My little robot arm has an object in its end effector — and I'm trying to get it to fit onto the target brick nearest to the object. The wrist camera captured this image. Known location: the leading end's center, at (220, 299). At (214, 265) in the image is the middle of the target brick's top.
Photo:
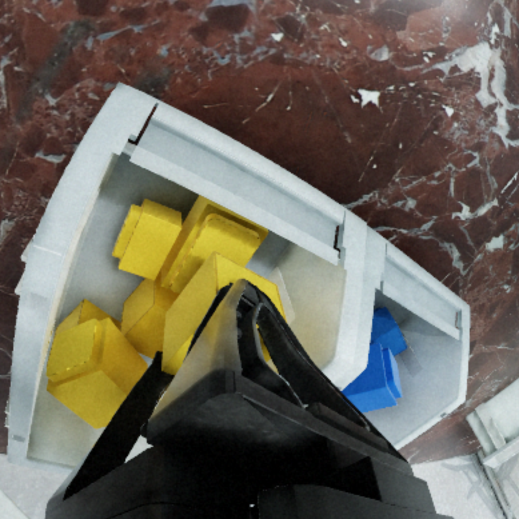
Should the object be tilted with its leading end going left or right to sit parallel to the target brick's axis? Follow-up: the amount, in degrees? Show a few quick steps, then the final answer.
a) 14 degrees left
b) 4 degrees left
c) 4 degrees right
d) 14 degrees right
Leading end at (220, 299)
10 mm back along its center line: (221, 315)
If it were straight, that would be at (223, 315)
The difference has a component of 1.8 px left
At about 2.48 px/mm, that's 1.8 / 2.48 = 0.7 mm
Its tail end leans asin(0.7 / 10) = 4° that way, so its leading end points right
=> b

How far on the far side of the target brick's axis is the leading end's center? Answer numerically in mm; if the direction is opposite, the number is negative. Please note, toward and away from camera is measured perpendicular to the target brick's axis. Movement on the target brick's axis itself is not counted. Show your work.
Leading end at (220, 299), target brick at (214, 265)
Gap along the axis ≈ 17.1 mm
Pushed straight on, it lands at (215, 275)
Its miss has a component of 10.1 px to the far side
Scale that way ≈ 1.78 px/mm
Offset = 10.1 / 1.78 = 5.7 mm
=> 5.7

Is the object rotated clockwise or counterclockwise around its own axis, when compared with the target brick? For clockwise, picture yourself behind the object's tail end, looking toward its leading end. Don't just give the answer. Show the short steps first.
Across its leading end, its midline runs from (187, 283) to (249, 313)
Matched to the target brick, that would run from (186, 285) to (251, 311)
So it's rolled about 5° clockwise
=> Clockwise
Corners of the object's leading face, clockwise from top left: (213, 249), (277, 284), (225, 339), (165, 313)
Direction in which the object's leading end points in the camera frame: [-0.11, -0.70, 0.71]
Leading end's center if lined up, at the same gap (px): (218, 288)
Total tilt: 4 degrees
